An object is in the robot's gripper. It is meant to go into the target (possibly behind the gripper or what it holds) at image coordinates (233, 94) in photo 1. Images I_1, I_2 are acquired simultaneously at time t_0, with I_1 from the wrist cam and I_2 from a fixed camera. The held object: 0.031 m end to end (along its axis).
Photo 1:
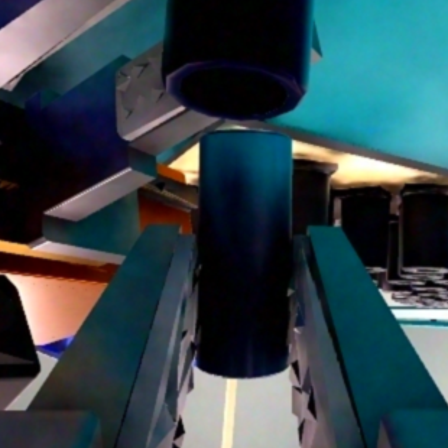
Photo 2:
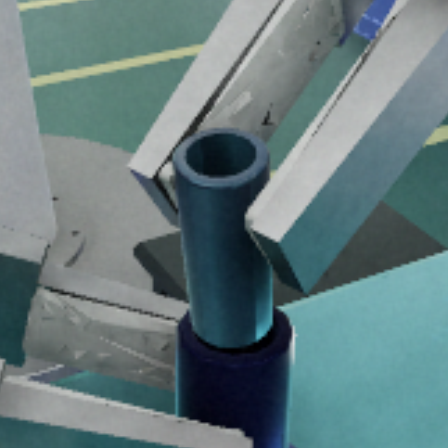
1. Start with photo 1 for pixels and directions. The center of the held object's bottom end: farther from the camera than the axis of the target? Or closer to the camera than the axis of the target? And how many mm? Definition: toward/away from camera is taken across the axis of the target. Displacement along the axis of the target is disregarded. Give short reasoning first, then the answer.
Photo 1: leading end at (246, 137), target at (233, 94)
Photo 2: leading end at (232, 319), target at (235, 326)
Let g be the gap along the axis, d the offset away from photo 1's camera, and s the offset to the right in photo 1
s ≈ 2.1 mm
In photo 1 it looks 5.4 mm out along the axis: 0.91 g + 0.41 d - 0.01 s = 5.4
In photo 2 it looks 1.1 mm out along the axis: 0.78 g - 0.48 d - 0.4 s = 1.1
Solving: g = 4.5 mm, d = 3.3 mm
Answer: Farther, 3.3 mm
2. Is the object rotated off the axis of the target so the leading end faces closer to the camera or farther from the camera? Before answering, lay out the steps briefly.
If it were straight, the object would be seen about 70° from end-on
It's seen about 80° from end-on
Its tail end leans 80 - 70 = 10° farther from the camera, so its leading end points closer to the camera
Answer: Closer
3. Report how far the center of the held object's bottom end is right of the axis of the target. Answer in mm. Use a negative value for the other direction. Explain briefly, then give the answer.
Leading end at (246, 137), target at (233, 94)
Gap along the axis ≈ 4.5 mm
Pushed straight in, it lands at (248, 105)
Its miss has a component of 15.8 px right
Scale that way ≈ 7.52 px/mm
Offset = 15.8 / 7.52 = 2.1 mm
Answer: 2.1
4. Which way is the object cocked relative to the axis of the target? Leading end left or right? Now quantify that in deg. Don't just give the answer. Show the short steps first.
Leading end at (246, 137)
30 mm back along its center line: (242, 359)
If it were straight, that would be at (228, 365)
The difference has a component of 15.1 px right
At about 7.71 px/mm, that's 15.1 / 7.71 = 2.0 mm
Its tail end leans asin(2.0 / 30) = 4° that way, so its leading end points left
Answer: Left, 4°
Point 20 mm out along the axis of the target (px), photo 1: (220, 246)
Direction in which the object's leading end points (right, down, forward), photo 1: [0.01, -1.00, 0.00]
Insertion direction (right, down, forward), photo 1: [0.07, -0.98, 0.18]
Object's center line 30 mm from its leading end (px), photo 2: (221, 161)
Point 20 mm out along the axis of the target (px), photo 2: (237, 218)
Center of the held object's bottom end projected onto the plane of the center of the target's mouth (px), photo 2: (231, 341)
